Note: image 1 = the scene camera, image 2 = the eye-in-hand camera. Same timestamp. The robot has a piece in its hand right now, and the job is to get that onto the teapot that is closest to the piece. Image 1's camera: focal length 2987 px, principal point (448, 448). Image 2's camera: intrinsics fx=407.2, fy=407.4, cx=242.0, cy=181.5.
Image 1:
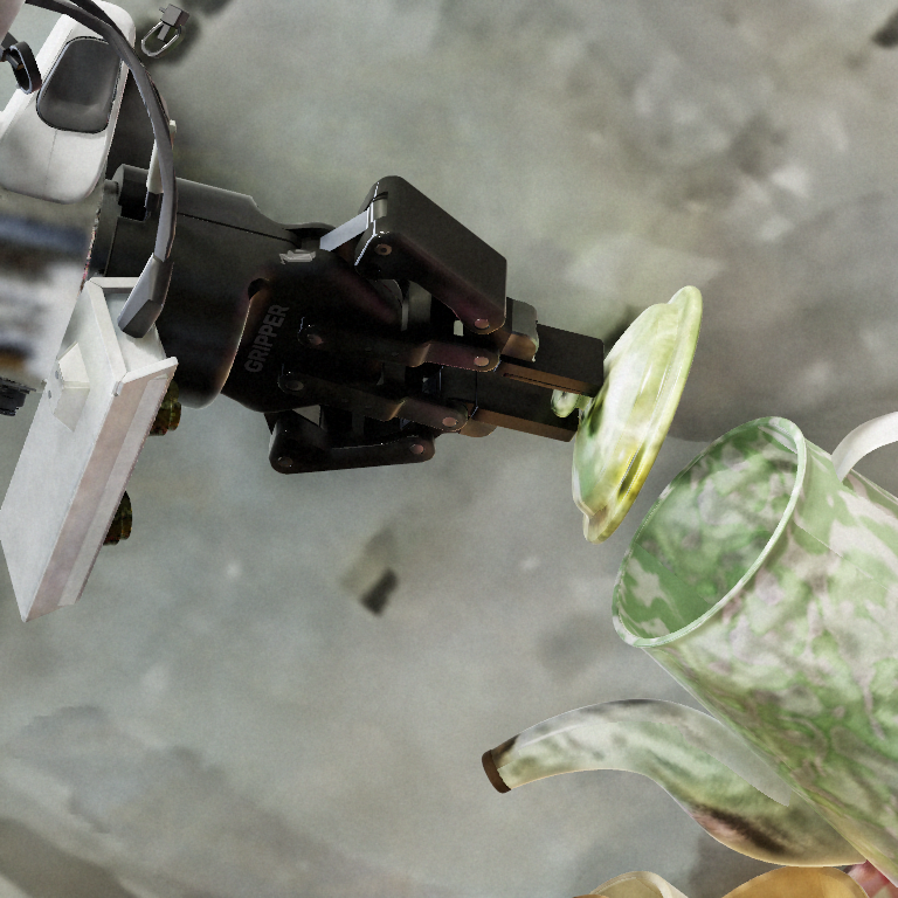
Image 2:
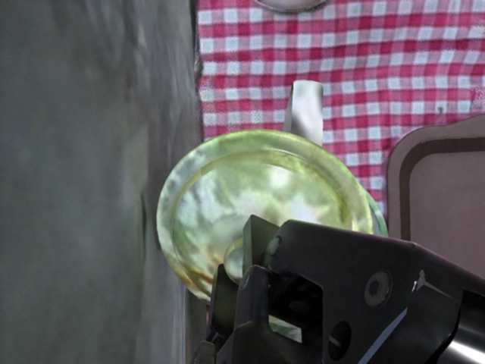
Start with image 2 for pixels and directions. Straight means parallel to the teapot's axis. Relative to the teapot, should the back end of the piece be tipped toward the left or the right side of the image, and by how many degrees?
Toward the right side, 8.5 degrees

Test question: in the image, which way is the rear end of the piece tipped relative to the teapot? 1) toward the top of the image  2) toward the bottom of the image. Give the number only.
2

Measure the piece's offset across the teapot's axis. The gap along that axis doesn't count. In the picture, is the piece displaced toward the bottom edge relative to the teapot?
No

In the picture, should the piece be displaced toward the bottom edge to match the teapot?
Yes

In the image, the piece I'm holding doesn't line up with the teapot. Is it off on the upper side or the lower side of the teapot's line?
upper

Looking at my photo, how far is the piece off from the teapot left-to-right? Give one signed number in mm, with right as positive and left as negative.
-22.0 mm
